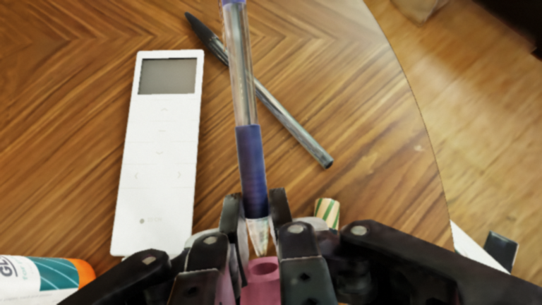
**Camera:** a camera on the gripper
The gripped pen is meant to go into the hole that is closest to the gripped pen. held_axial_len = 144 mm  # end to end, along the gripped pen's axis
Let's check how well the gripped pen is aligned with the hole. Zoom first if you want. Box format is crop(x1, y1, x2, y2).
crop(200, 160, 340, 300)
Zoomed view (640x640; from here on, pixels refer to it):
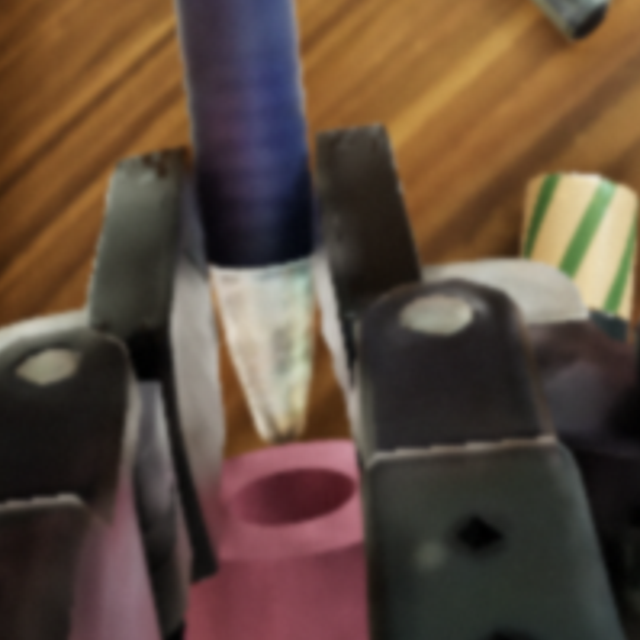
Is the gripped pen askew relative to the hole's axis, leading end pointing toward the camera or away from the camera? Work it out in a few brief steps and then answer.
If it were straight, the gripped pen would be seen about 70° from end-on
It's seen about 65° from end-on
Its rear end leans 70 - 65 = 5° toward the camera, so its leading end points away from the camera
Final answer: away
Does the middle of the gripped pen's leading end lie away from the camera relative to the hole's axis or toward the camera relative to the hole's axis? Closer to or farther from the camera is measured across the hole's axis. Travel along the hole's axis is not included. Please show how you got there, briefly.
Leading end at x=282, y=438, hole at x=292, y=495
Gap along the axis ≈ 5.1 mm
Pushed straight in, it lands at x=289, y=489
Its miss has a component of 6.8 px away from the camera
Scale that way ≈ 4.09 px/mm
Offset = 6.8 / 4.09 = 1.7 mm
Final answer: away
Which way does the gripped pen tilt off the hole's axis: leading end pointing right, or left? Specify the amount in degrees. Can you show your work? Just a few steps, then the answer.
Leading end at x=282, y=438
30 mm back along its center line: x=249, y=135
If it were straight, that would be at x=241, y=131
The difference has a component of 6.9 px right
At about 10.66 px/mm, that's 6.9 / 10.66 = 0.6 mm
Its rear end leans asin(0.6 / 30) = 1° that way, so its leading end points left
Final answer: left, 1°
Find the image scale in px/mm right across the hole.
10.5
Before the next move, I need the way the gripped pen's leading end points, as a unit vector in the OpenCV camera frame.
[0.10, 0.98, 0.16]
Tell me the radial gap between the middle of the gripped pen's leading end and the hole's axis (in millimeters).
1.7 mm
